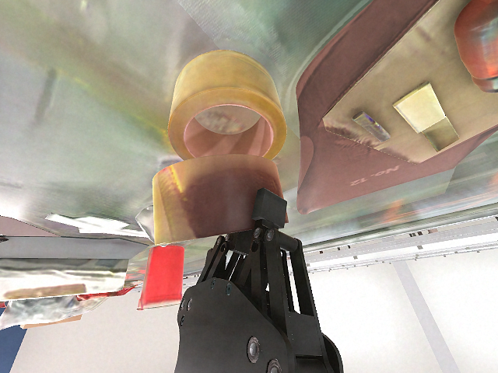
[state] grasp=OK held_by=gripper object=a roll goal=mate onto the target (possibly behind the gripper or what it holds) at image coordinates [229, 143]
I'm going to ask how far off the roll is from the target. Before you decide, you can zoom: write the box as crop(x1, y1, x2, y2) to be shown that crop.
crop(80, 10, 330, 260)
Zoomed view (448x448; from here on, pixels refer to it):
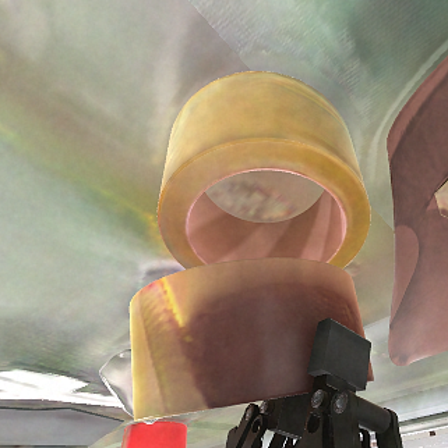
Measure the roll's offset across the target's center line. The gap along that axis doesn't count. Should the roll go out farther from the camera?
No
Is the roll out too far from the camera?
Yes
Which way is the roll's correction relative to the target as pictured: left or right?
Right
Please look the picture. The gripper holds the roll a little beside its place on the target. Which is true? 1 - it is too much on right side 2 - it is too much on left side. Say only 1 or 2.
2
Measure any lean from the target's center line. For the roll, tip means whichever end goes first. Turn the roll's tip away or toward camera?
away
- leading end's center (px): (248, 303)
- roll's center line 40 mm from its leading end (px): (260, 388)
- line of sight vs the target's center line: 47°
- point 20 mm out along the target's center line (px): (270, 268)
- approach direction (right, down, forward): [-0.10, -0.87, 0.49]
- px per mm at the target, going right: 1.9
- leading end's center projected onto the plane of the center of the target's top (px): (247, 244)
